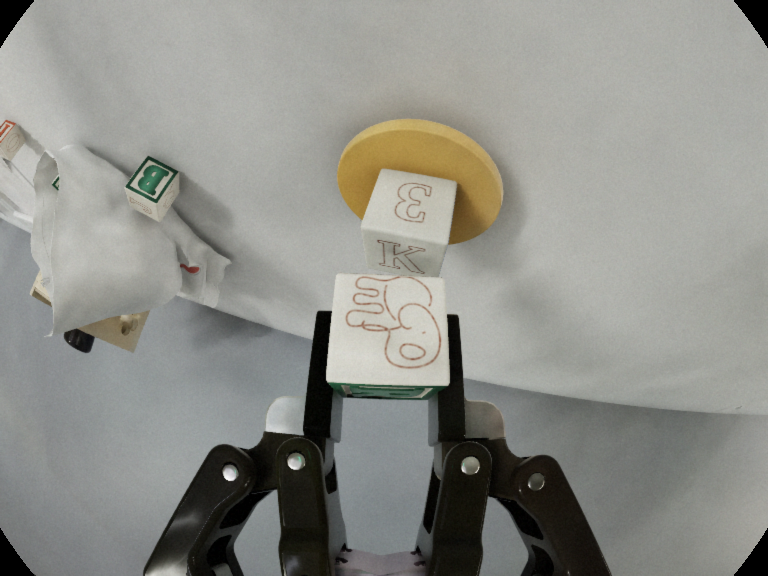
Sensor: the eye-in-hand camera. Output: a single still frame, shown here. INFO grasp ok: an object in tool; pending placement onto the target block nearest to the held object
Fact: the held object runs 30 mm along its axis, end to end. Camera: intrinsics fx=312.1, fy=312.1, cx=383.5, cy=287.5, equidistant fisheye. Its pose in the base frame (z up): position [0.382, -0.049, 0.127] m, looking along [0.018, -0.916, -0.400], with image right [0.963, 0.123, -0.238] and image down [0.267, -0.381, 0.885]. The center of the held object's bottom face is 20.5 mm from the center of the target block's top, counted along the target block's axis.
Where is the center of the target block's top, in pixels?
x=402, y=257

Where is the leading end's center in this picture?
x=388, y=296

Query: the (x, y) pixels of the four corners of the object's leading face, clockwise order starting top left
x=335, y=270, x=445, y=275, x=427, y=316, x=344, y=313

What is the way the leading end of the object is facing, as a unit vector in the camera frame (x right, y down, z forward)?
[0.03, -0.89, 0.46]

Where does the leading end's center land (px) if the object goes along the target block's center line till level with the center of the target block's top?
x=402, y=243

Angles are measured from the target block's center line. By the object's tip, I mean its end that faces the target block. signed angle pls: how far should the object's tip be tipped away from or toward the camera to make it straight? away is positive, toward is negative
-4°

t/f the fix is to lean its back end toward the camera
false

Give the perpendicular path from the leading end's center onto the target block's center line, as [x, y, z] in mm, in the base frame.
[1.8, -9.7, 0.0]

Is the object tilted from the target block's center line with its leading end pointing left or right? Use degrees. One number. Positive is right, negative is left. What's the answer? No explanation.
-12

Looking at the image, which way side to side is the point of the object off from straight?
Left

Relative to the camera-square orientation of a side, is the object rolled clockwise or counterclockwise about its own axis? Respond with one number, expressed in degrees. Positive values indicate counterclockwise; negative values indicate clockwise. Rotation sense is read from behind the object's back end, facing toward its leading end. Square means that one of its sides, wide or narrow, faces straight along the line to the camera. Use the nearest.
-2

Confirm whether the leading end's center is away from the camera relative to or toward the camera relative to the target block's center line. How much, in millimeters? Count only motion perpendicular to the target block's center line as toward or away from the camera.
Toward, 10 mm

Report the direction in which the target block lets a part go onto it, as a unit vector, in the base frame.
[0.00, 0.00, -1.00]

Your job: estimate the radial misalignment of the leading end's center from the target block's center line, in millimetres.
10 mm
